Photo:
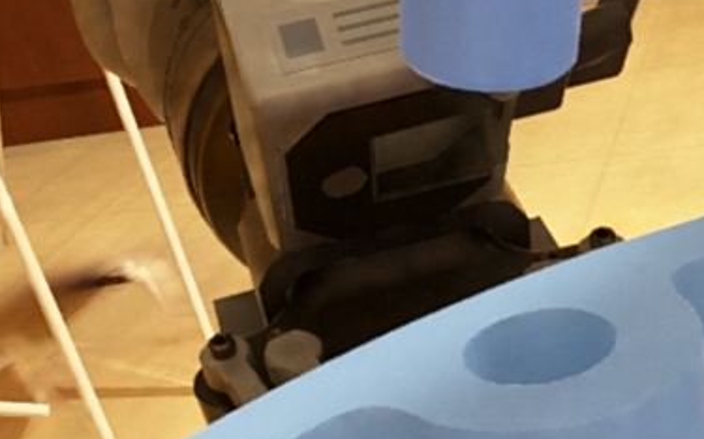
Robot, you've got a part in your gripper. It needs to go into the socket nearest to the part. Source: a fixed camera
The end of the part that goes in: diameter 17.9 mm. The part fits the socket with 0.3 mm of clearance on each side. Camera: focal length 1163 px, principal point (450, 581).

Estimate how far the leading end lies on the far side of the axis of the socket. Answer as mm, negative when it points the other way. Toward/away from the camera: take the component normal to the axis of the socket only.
-2.2

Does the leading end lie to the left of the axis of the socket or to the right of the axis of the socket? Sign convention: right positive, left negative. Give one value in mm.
-1.2

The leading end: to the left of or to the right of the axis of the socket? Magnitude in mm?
left, 1.2 mm

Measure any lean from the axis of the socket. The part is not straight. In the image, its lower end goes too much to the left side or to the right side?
left

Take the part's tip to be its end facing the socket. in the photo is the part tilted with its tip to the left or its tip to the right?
left

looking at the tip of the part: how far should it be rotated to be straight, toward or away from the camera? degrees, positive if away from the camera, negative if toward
-5°

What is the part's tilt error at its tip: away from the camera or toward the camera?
The tip is off by 5° away from the camera.

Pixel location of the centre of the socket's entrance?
(538, 344)

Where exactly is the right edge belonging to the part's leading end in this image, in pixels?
(575, 63)

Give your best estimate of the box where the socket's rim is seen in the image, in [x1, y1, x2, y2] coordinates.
[462, 308, 616, 384]

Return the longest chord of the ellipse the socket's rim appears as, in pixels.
156 px

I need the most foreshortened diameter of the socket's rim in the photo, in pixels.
73 px

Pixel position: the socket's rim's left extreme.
(462, 357)

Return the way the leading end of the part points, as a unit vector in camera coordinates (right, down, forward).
[-0.03, 0.72, 0.69]

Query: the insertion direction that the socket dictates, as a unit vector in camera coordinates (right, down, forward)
[0.17, 0.77, 0.62]

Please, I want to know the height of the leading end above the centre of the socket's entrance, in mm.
33.6 mm

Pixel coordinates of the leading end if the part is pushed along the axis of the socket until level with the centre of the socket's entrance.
(530, 355)
